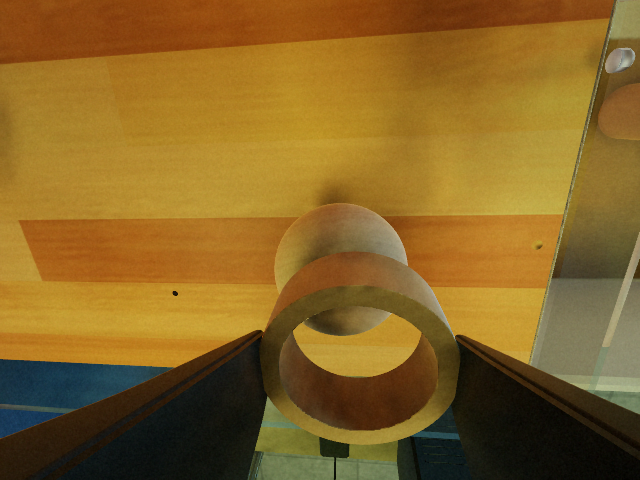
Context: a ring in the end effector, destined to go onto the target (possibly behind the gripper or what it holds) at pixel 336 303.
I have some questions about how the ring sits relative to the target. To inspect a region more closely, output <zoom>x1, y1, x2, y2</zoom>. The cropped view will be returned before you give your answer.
<zoom>190, 180, 450, 440</zoom>
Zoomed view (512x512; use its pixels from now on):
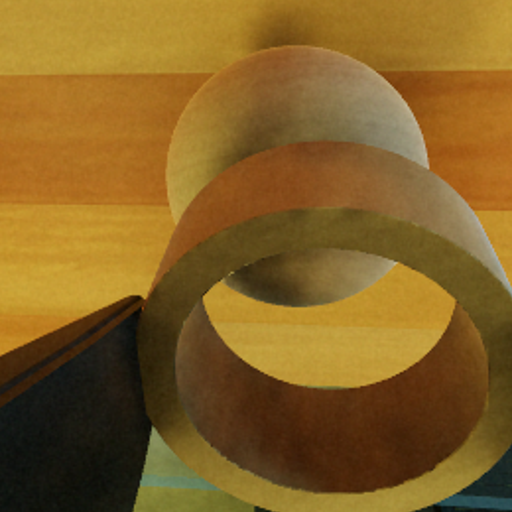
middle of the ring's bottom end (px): (326, 290)
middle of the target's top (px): (288, 242)
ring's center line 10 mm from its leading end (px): (327, 345)
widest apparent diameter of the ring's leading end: 330 px
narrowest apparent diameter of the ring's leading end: 273 px
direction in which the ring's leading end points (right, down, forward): [0.09, -0.36, 0.93]
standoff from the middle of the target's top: 4 mm
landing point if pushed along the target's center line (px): (326, 273)
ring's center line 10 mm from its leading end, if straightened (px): (325, 345)
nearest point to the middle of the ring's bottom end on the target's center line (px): (286, 257)

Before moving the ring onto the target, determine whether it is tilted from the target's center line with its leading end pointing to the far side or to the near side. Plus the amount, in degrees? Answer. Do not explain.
0.4 degrees to the near side

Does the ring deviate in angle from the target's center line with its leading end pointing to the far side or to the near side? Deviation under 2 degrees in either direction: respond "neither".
neither

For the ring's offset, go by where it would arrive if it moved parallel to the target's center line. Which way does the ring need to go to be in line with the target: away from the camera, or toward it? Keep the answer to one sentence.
It needs to go toward the camera.

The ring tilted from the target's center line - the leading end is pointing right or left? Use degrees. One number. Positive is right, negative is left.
-0.8
